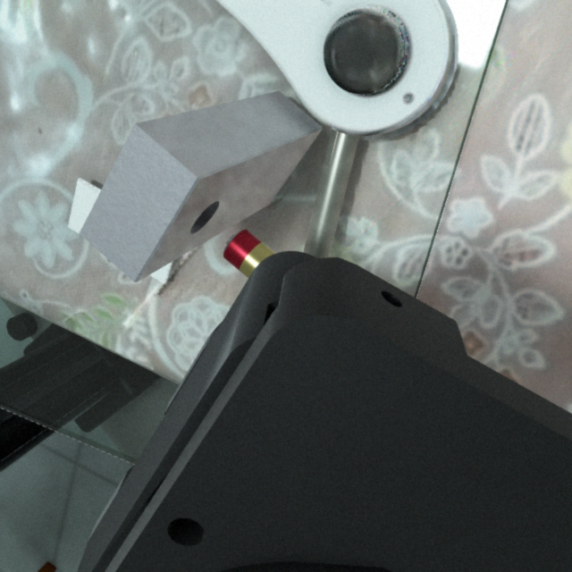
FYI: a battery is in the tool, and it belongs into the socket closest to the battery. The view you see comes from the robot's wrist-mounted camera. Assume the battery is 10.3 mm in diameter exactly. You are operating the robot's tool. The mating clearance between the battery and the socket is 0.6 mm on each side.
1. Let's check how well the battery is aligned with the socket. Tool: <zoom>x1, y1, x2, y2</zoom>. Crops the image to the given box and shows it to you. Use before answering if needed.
<zoom>190, 160, 300, 270</zoom>
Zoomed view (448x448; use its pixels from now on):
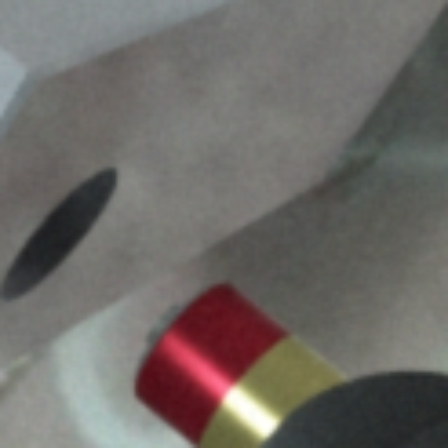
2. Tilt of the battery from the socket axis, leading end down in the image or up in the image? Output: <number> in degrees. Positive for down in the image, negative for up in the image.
+1
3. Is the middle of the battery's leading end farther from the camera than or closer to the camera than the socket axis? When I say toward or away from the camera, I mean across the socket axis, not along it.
Farther
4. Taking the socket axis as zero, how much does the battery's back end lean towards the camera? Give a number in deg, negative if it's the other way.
+4
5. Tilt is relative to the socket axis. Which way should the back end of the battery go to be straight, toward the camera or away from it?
Away from the camera, by 4°.
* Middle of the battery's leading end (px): (163, 323)
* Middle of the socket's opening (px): (59, 235)
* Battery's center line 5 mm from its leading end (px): (218, 369)
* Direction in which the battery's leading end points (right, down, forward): [-0.76, -0.63, 0.14]
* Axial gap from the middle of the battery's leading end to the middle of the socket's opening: 8.2 mm
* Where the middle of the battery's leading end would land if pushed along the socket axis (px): (74, 246)
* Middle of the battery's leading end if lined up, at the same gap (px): (151, 314)
